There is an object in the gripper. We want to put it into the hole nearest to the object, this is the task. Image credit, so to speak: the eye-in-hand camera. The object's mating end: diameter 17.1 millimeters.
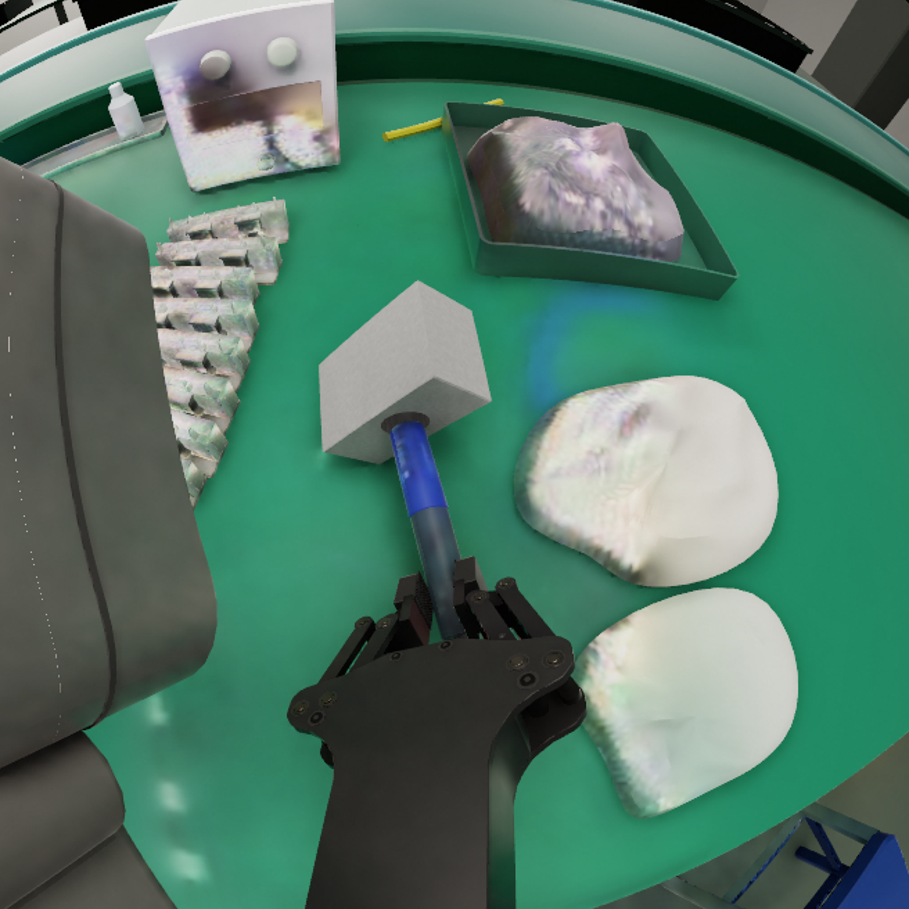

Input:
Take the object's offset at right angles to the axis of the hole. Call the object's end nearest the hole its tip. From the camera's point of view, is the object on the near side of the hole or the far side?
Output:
The far side.

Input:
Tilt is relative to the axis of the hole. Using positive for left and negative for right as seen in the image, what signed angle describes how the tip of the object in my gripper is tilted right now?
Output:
7°
